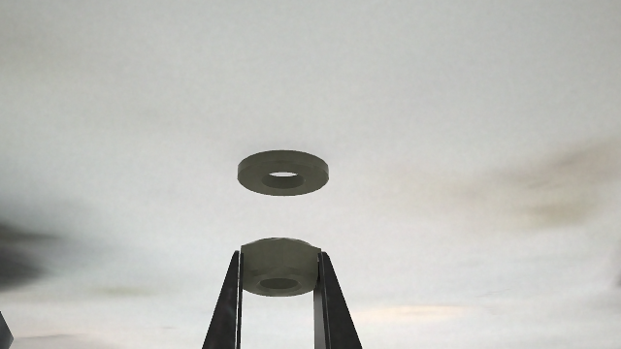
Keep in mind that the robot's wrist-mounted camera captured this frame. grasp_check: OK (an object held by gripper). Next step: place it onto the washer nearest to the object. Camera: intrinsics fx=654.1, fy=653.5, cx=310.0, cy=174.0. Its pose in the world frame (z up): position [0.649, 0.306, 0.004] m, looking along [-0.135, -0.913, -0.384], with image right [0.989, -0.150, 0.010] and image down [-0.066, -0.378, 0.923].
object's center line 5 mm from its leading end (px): [279, 277]
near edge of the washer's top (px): [283, 162]
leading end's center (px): [279, 251]
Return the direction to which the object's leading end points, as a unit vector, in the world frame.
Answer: [-0.02, -0.09, -1.00]
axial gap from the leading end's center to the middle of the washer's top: 14.3 mm
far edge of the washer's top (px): [282, 196]
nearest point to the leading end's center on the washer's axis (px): [282, 253]
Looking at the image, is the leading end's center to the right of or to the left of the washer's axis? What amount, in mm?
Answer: 0.6 mm left
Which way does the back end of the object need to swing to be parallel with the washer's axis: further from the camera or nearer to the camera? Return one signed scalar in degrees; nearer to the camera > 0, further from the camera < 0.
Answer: -5
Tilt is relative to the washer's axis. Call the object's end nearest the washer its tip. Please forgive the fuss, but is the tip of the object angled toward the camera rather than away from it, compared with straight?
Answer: No
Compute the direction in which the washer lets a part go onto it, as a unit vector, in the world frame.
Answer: [0.00, 0.00, -1.00]
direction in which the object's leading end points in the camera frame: [-0.01, -0.88, 0.47]
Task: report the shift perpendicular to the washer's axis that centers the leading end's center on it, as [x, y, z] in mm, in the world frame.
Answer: [0.3, -1.6, 0.0]
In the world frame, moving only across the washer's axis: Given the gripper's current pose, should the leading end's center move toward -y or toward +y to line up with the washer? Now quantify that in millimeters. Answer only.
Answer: 1.6 mm -y
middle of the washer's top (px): [283, 180]
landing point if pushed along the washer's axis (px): [280, 177]
